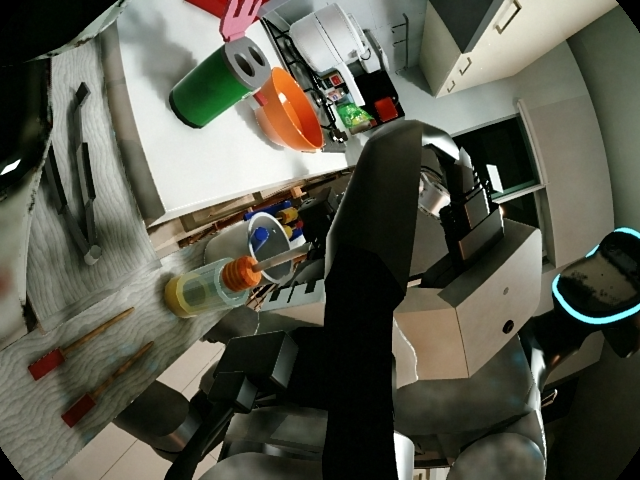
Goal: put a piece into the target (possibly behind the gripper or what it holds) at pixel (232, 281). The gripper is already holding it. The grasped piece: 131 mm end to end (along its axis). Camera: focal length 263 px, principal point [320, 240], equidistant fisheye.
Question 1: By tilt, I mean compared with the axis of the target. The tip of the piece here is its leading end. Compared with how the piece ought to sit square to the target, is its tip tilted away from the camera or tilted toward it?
Toward it

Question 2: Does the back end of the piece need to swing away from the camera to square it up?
No

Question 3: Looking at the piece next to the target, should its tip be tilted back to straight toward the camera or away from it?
Its tip should be tilted back away from the camera.

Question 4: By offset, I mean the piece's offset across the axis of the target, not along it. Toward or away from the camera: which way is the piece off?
Toward the camera

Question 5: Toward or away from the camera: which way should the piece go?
Away from the camera

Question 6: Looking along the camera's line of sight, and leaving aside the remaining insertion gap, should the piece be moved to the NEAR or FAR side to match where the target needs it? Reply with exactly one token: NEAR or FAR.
FAR

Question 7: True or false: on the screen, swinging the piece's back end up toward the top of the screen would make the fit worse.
True

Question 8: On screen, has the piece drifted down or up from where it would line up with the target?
Up

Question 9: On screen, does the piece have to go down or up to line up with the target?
Down

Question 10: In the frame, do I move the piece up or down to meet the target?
down
